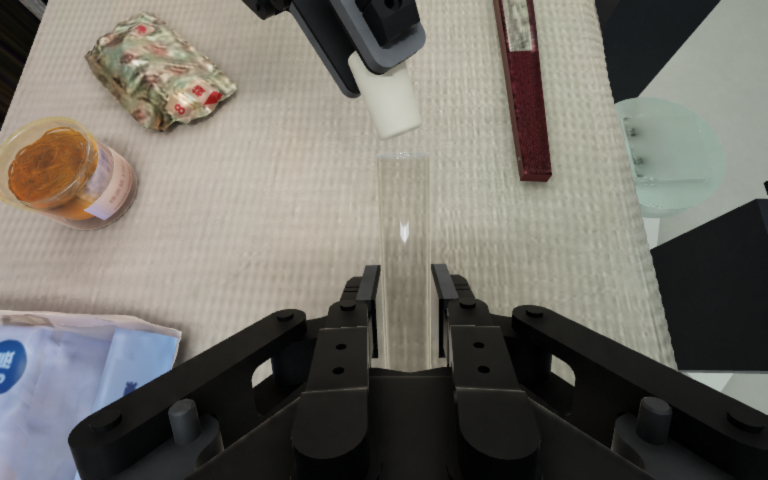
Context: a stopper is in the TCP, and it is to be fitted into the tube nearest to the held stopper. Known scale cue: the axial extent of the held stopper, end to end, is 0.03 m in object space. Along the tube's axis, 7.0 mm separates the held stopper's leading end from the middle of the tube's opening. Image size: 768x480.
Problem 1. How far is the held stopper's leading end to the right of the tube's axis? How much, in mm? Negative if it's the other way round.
-0.3
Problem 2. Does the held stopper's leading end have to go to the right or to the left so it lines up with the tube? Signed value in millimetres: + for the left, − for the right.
-0.3
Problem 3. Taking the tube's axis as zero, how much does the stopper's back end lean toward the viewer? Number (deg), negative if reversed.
-5
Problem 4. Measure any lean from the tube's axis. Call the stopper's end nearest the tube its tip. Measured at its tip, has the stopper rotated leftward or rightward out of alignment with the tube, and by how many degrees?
Rightward, 18°
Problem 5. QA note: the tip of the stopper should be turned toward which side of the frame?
Left
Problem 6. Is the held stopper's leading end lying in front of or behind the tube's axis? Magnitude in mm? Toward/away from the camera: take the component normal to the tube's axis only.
Unclear from this view: somewhere between 8.0 mm in front and 16.0 mm behind. I'd look again from closer, or from another side.
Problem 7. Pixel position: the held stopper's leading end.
(401,133)
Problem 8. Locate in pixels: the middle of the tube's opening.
(402,153)
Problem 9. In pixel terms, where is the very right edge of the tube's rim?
(427,152)
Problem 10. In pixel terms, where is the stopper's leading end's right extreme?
(423,125)
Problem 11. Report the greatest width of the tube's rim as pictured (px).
48 px
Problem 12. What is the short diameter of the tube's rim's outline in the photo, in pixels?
3 px
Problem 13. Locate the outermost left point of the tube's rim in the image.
(378,154)
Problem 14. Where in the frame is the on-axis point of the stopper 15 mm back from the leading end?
(387,92)
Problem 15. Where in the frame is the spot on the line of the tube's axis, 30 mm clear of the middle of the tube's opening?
(400,64)
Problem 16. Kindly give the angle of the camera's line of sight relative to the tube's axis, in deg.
86°
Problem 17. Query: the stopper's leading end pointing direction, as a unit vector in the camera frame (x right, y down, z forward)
[0.34, 0.92, 0.18]
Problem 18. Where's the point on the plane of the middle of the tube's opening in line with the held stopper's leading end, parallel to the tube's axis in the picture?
(402,153)
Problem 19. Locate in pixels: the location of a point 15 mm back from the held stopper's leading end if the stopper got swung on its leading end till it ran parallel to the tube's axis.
(400,89)
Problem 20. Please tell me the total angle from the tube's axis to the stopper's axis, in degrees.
19°
